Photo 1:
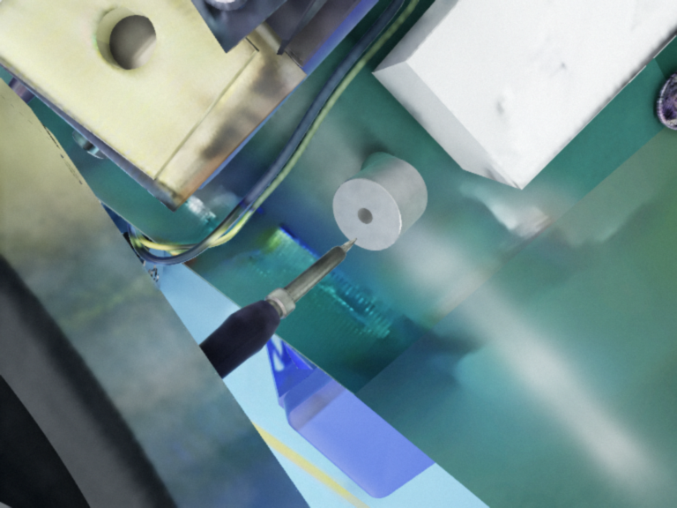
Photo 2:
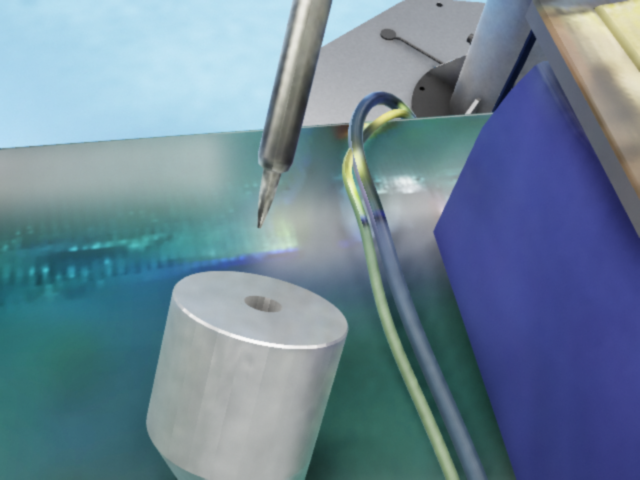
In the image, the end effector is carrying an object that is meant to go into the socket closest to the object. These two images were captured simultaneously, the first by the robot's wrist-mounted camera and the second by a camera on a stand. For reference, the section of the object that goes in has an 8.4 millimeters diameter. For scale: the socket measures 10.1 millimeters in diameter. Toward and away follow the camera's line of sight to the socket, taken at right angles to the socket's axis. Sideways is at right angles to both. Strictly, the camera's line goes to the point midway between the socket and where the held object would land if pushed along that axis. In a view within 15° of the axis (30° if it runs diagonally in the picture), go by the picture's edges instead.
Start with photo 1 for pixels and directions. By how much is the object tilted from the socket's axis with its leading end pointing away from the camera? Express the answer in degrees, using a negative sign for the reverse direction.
-2

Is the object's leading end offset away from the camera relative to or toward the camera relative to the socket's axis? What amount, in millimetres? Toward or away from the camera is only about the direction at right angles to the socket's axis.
Toward, 2 mm
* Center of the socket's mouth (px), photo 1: (365, 216)
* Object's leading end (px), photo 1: (356, 238)
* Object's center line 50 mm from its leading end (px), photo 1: (297, 288)
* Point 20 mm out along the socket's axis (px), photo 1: (346, 231)
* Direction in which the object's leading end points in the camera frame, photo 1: [0.57, -0.48, 0.67]
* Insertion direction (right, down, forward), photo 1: [0.55, -0.47, 0.69]
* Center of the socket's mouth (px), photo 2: (263, 303)
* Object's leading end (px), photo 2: (259, 227)
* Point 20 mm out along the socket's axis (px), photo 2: (281, 230)
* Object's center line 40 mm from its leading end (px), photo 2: (298, 60)
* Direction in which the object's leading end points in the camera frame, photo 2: [-0.25, 0.95, 0.20]
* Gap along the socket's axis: 20 mm
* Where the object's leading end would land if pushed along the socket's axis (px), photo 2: (240, 304)
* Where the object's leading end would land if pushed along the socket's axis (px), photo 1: (374, 222)
